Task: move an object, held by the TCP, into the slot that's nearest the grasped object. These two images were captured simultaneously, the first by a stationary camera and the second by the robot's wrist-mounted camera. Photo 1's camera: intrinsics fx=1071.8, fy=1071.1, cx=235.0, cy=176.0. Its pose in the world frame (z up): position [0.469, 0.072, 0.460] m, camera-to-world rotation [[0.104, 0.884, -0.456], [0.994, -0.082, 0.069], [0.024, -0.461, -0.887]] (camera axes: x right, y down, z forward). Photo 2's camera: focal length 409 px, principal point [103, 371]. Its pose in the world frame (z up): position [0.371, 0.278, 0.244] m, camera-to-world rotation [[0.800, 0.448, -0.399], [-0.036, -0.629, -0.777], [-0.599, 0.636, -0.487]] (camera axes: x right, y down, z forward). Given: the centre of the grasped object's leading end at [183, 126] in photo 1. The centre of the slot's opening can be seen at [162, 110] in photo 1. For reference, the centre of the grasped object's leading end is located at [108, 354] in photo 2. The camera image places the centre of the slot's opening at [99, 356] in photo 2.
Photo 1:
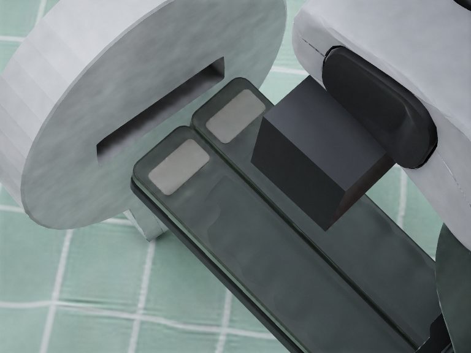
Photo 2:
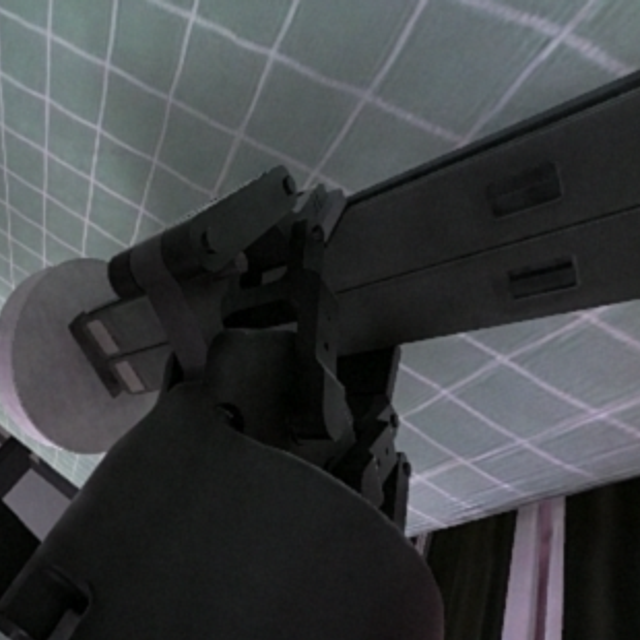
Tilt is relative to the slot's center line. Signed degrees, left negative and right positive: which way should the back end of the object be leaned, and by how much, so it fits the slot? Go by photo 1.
-2°
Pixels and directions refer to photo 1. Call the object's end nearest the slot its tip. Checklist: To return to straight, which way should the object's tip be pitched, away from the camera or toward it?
The tip should be pitched 12° away from the camera.
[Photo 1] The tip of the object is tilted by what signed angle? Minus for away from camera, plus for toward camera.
+12°
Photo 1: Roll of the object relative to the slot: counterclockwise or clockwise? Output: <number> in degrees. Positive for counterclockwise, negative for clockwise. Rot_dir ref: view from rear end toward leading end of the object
-1
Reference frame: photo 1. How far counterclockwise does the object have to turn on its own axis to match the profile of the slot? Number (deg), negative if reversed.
1
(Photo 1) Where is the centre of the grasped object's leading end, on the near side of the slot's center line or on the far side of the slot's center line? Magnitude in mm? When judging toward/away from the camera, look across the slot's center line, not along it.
Far side, 1 mm
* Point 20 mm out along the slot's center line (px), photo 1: [195, 145]
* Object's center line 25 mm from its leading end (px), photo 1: [229, 172]
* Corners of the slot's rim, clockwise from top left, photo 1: [94, 144], [225, 53], [224, 78], [99, 167]
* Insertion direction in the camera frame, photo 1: [-0.65, -0.68, 0.34]
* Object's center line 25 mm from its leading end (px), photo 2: [138, 345]
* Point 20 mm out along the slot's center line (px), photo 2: [119, 356]
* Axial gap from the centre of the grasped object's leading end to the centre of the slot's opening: 10 mm
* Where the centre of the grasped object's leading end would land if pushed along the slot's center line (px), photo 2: [98, 354]
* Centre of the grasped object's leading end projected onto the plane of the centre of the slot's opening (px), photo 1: [165, 108]
